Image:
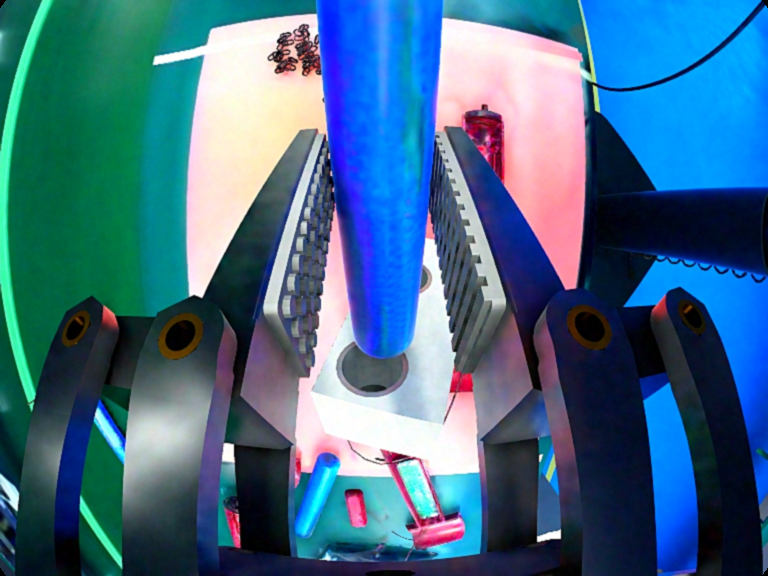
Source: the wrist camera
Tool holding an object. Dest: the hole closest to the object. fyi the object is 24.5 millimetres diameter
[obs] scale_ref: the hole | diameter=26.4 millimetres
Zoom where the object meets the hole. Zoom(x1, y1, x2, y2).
zoom(210, 80, 620, 490)
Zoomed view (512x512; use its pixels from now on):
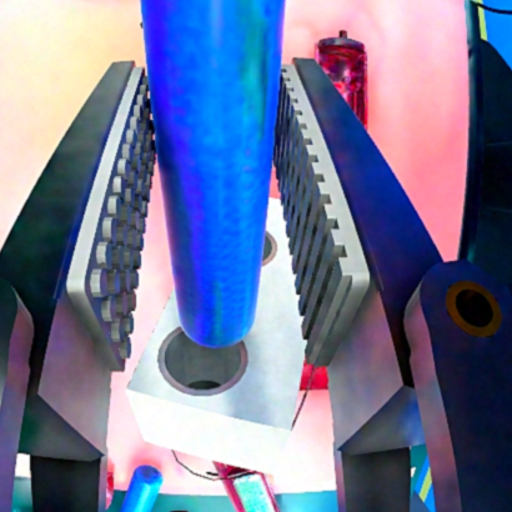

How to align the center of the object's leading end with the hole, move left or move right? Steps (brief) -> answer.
Leading end at (217, 318), hole at (202, 356)
Gap along the axis ≈ 13.8 mm
Pushed straight in, it lands at (216, 342)
Its miss has a component of 14.3 px right
Scale that way ≈ 2.87 px/mm
Offset = 14.3 / 2.87 = 5.0 mm
Answer: Left

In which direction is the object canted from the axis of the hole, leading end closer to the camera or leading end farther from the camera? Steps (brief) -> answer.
Leading end at (217, 318)
50 mm back along its center line: (215, 201)
If it were straight, that would be at (218, 188)
The difference has a component of 11.6 px closer to the camera
At about 2.34 px/mm, that's 11.6 / 2.34 = 5.0 mm
Its back end leans asin(5.0 / 50) = 6° that way, so its leading end points farther from the camera
Answer: Farther

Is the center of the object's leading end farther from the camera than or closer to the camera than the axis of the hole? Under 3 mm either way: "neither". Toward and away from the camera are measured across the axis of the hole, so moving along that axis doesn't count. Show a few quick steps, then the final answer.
Leading end at (217, 318), hole at (202, 356)
Gap along the axis ≈ 13.8 mm
Pushed straight in, it lands at (216, 342)
Its miss has a component of 14.0 px farther from the camera
Scale that way ≈ 2.35 px/mm
Offset = 14.0 / 2.35 = 6.0 mm
Answer: Farther

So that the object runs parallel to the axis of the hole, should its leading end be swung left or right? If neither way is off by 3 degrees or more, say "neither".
neither

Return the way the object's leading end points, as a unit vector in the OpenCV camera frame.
[0.01, 0.66, 0.75]

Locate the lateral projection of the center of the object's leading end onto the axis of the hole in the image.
(201, 332)

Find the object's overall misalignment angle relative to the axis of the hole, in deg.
6 degrees
